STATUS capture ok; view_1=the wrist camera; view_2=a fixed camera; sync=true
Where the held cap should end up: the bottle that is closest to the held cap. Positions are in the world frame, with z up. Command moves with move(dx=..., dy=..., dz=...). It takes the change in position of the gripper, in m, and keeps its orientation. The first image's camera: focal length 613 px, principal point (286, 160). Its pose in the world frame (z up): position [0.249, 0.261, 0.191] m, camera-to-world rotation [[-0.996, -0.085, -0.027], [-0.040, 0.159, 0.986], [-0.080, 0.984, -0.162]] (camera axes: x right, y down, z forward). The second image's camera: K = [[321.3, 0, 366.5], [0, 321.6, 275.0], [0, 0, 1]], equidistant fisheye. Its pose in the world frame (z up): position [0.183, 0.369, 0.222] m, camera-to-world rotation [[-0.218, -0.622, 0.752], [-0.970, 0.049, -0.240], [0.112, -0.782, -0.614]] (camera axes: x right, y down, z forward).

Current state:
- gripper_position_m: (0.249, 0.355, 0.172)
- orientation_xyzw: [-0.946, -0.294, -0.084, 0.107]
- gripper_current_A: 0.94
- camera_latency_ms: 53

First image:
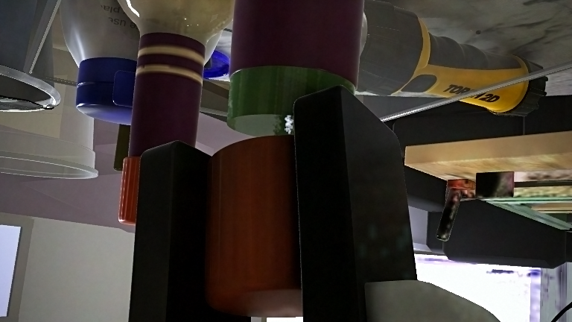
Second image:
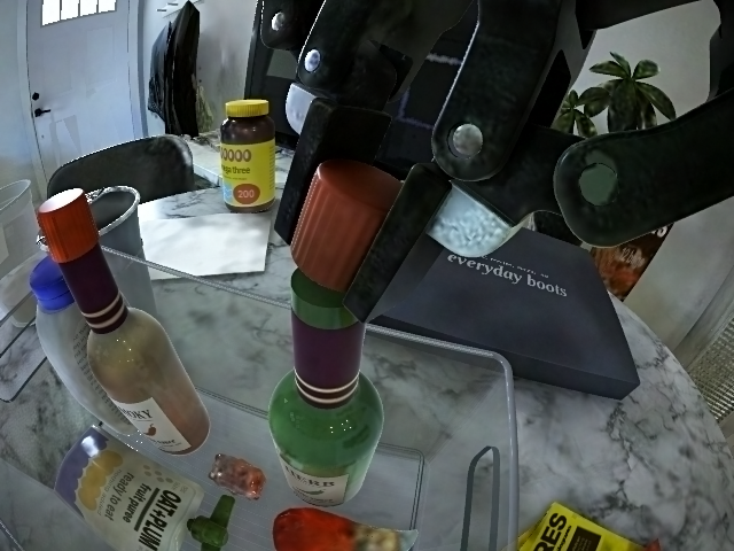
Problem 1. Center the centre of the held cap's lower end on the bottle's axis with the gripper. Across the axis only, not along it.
move(dx=-0.001, dy=0.001, dz=0.000)
